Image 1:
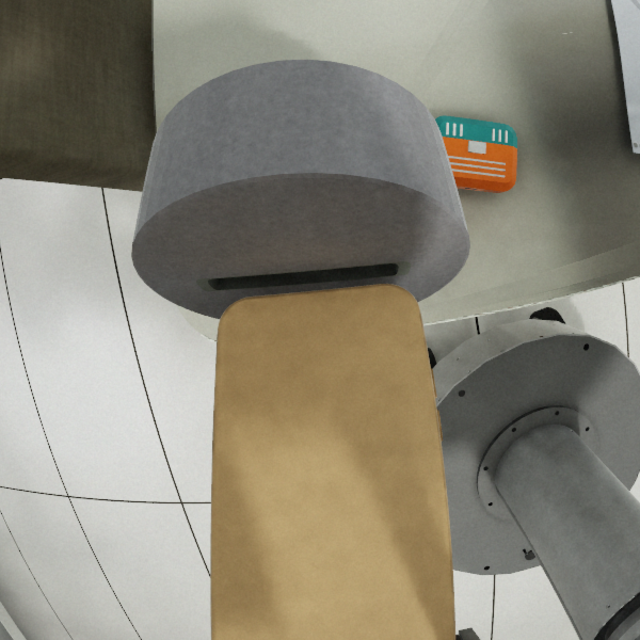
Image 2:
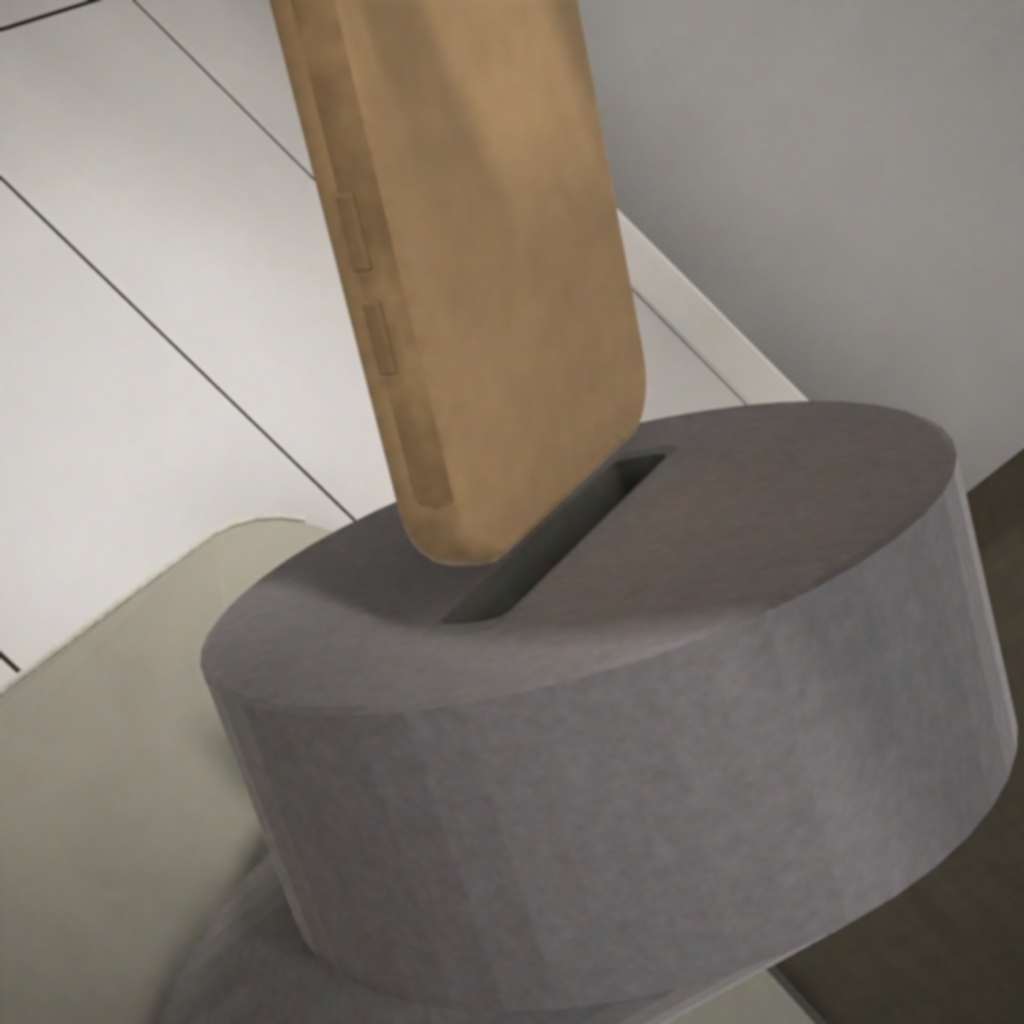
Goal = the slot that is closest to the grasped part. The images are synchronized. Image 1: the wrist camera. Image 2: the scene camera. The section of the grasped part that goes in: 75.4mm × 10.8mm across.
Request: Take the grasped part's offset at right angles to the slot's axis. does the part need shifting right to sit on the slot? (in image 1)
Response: no
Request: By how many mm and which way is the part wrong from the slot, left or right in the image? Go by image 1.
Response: 5.6 mm right
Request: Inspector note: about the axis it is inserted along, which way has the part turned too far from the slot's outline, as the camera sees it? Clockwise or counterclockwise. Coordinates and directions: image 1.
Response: clockwise
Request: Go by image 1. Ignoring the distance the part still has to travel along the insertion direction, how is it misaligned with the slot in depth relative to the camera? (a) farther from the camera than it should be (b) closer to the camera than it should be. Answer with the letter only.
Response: b
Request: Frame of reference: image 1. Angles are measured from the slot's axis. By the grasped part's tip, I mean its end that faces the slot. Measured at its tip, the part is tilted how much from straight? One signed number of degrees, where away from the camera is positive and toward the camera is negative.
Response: +6°
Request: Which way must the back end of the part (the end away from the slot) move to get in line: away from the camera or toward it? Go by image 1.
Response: Away from the camera
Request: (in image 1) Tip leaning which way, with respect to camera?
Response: Away from the camera.
